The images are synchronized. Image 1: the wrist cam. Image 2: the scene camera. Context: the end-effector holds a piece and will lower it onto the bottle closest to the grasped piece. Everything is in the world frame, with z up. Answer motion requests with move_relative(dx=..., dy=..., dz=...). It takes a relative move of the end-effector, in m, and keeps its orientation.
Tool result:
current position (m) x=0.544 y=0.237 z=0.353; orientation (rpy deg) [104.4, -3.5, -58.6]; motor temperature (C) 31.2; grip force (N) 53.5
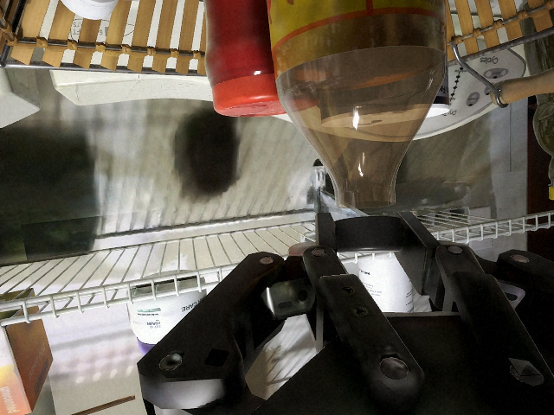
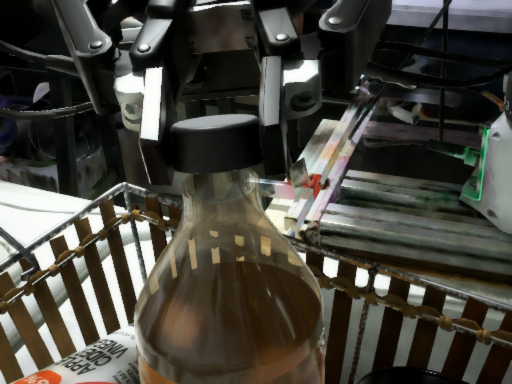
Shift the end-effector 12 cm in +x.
move_relative(dx=0.120, dy=0.000, dz=0.000)
